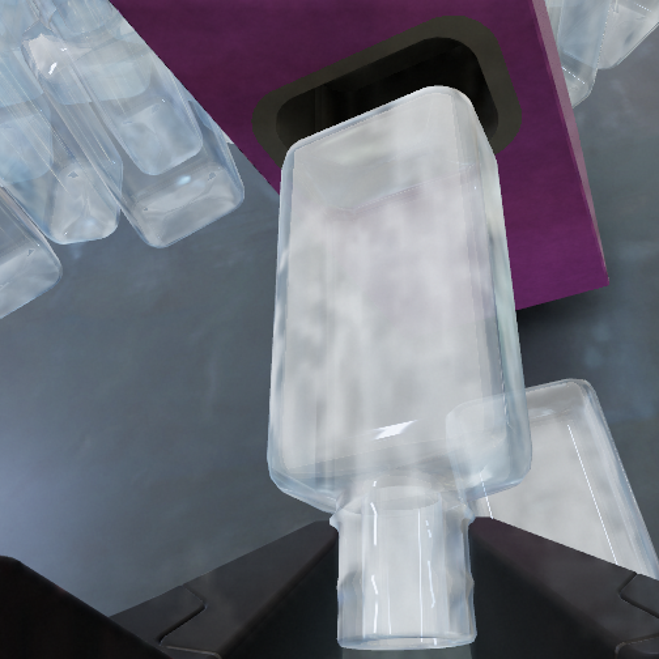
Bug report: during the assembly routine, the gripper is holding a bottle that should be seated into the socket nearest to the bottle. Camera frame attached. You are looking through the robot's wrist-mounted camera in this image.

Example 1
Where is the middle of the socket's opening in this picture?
(387, 126)
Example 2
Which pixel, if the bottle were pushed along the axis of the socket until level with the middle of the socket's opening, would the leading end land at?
(388, 140)
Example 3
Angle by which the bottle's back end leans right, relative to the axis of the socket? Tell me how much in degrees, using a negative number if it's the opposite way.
-1
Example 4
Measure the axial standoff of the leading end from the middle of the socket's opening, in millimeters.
3.8 mm
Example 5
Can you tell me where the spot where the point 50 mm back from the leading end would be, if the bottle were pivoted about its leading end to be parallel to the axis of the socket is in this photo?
(402, 417)
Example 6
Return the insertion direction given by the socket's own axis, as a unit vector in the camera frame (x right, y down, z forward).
[-0.04, -0.91, 0.41]
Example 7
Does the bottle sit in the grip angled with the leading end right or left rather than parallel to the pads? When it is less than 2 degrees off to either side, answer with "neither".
neither
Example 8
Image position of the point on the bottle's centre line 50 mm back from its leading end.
(398, 416)
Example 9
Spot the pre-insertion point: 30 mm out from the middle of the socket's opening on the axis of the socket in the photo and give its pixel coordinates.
(394, 268)
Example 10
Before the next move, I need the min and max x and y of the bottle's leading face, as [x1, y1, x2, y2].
[286, 81, 492, 216]
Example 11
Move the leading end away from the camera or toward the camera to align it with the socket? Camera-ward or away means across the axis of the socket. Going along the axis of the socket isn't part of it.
toward
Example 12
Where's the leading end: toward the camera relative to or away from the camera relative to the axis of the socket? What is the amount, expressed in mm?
away, 3.0 mm
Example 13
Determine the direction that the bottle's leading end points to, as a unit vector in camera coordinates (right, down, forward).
[-0.03, -0.91, 0.41]
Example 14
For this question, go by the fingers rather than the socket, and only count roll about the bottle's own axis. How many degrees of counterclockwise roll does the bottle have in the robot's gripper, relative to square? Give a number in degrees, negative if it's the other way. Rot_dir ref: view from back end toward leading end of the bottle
25
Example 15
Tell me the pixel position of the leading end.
(388, 156)
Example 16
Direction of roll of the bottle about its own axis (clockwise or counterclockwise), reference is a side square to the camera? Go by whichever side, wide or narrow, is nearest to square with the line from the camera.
counterclockwise
